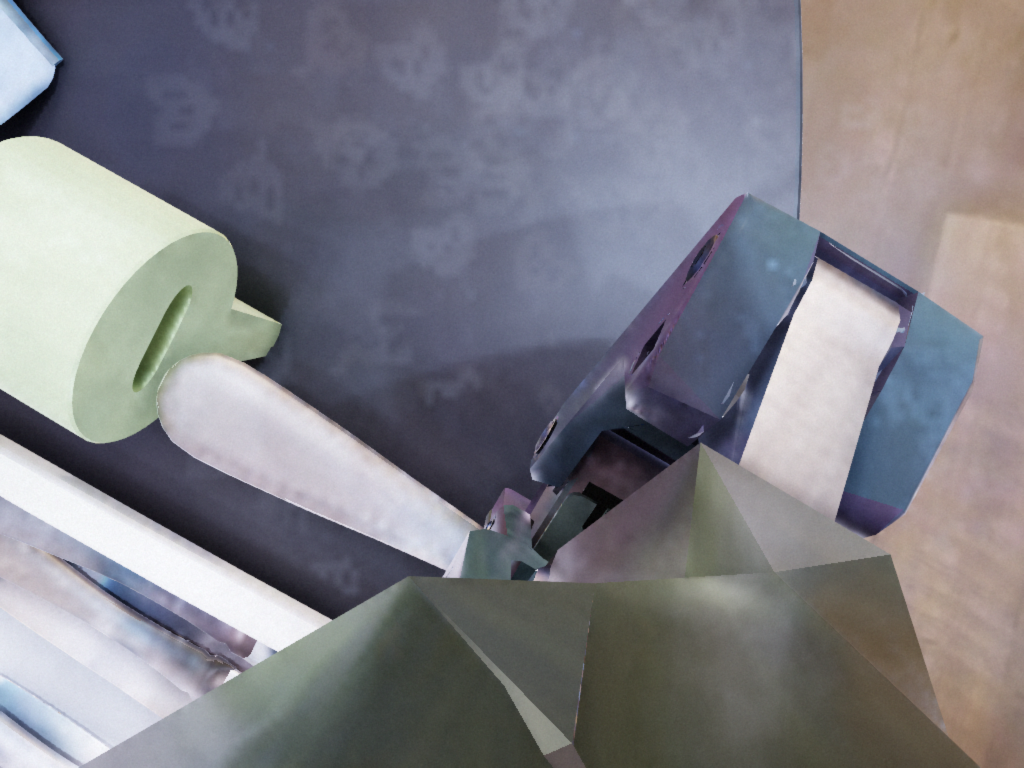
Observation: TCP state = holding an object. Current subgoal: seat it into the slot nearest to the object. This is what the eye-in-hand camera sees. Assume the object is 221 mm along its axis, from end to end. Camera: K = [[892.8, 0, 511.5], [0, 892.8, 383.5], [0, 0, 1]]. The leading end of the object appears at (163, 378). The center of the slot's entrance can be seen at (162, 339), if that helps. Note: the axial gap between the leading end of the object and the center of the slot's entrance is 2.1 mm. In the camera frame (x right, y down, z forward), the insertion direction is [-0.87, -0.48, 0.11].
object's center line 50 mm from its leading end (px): (387, 505)
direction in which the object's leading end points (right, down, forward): [-0.87, -0.50, -0.04]
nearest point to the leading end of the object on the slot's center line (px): (171, 344)
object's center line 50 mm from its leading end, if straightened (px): (382, 507)
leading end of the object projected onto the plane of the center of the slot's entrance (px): (154, 373)
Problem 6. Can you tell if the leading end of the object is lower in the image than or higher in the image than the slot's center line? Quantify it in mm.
lower, 6.4 mm
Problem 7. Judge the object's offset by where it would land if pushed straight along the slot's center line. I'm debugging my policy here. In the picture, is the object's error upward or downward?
Downward
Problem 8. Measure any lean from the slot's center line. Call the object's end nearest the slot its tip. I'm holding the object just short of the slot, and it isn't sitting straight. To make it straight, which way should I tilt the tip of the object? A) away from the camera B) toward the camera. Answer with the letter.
A
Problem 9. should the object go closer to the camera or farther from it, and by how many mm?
closer to the camera, 4.9 mm
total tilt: 9°
